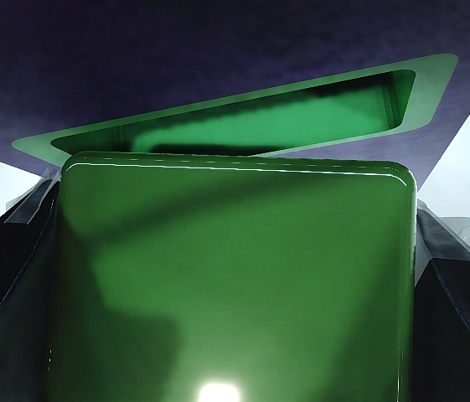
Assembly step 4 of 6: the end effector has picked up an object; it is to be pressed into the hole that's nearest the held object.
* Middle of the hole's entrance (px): (238, 134)
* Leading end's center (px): (241, 168)
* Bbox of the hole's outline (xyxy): [42, 65, 418, 178]
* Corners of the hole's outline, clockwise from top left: (42, 141), (418, 65), (400, 128), (121, 178)
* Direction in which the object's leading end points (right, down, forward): [0.07, -0.99, 0.11]
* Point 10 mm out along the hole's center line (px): (247, 204)
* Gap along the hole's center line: 5 mm
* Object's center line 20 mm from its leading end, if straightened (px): (260, 314)
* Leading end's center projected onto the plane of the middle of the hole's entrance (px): (237, 135)

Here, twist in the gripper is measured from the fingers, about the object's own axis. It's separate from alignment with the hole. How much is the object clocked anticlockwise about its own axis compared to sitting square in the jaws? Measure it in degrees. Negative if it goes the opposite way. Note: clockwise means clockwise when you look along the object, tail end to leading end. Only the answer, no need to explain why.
13

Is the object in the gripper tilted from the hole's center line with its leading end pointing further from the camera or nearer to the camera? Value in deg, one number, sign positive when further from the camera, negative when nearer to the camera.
-4

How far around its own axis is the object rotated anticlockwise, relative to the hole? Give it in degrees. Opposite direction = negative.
-4

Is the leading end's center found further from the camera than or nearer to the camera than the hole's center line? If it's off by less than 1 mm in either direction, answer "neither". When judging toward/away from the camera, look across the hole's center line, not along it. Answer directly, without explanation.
neither

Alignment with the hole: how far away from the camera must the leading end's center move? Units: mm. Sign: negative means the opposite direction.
0

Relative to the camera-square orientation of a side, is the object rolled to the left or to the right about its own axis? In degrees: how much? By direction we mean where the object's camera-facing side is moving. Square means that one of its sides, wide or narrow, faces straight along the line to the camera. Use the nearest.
9° left

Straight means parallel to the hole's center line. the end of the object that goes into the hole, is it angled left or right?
right

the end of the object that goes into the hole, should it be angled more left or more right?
left
